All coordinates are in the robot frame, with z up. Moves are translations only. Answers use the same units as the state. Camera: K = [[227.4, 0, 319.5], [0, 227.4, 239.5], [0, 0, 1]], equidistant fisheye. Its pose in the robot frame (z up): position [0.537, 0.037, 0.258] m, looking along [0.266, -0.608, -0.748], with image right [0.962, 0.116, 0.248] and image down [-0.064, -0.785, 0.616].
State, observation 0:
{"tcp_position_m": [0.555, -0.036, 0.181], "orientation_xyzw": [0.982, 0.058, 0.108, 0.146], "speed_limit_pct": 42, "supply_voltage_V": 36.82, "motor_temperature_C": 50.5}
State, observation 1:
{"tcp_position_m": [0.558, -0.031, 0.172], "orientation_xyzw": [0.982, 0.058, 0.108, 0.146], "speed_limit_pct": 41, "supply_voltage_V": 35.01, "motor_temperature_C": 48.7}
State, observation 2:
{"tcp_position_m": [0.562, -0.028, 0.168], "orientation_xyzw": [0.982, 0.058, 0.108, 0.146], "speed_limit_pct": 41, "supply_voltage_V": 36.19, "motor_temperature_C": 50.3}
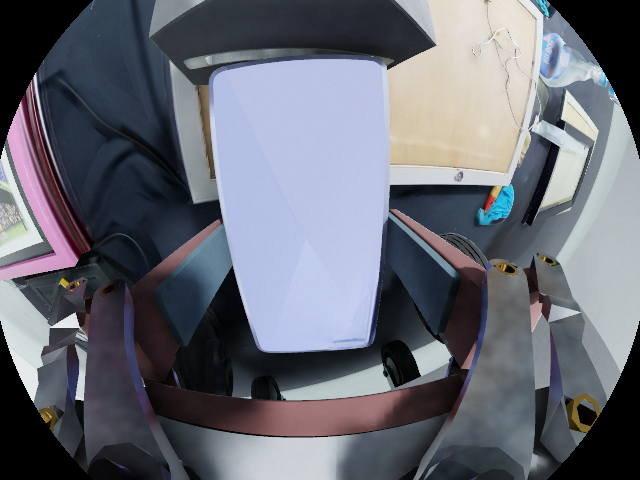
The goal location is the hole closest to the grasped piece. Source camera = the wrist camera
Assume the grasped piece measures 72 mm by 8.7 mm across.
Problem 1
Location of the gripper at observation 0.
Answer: [0.555, -0.036, 0.181]
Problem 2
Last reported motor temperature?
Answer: 50.3 C
